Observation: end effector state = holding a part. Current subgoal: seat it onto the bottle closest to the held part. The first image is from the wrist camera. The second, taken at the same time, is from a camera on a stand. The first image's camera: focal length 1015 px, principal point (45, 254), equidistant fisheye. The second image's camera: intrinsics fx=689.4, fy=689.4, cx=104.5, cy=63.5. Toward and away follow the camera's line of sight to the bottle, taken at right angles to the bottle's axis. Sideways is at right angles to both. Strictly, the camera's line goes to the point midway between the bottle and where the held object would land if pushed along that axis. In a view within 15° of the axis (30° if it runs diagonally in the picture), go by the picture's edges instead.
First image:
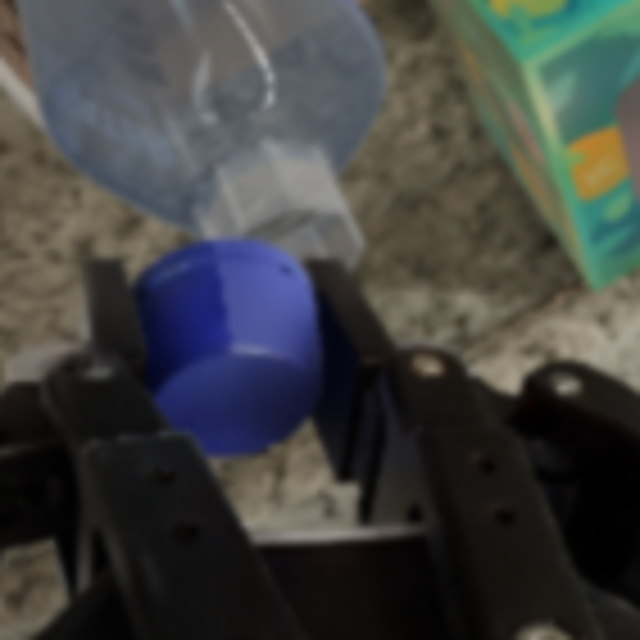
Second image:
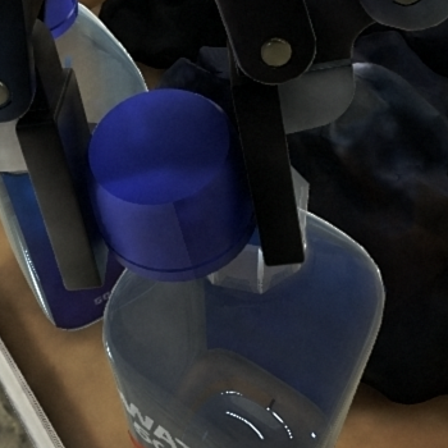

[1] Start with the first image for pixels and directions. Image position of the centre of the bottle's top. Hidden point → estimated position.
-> (293, 259)
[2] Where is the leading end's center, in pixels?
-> (216, 306)
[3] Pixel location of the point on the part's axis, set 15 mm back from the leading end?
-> (228, 375)
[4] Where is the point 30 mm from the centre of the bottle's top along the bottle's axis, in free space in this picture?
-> (346, 397)
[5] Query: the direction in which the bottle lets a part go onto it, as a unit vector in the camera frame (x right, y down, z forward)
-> [-0.10, -0.67, 0.73]
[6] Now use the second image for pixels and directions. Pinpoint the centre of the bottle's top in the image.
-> (245, 195)
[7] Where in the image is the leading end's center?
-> (177, 208)
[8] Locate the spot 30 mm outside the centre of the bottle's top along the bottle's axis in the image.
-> (245, 99)
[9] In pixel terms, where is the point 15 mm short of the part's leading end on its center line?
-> (164, 164)
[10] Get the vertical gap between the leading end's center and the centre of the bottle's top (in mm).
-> 4.5
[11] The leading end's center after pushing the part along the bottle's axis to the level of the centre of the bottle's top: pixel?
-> (179, 220)
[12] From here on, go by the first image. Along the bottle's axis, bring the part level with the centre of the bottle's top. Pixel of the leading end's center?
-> (210, 287)
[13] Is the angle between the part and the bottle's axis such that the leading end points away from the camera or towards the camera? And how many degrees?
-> 2° away
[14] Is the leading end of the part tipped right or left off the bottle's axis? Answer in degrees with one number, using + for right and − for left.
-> 5
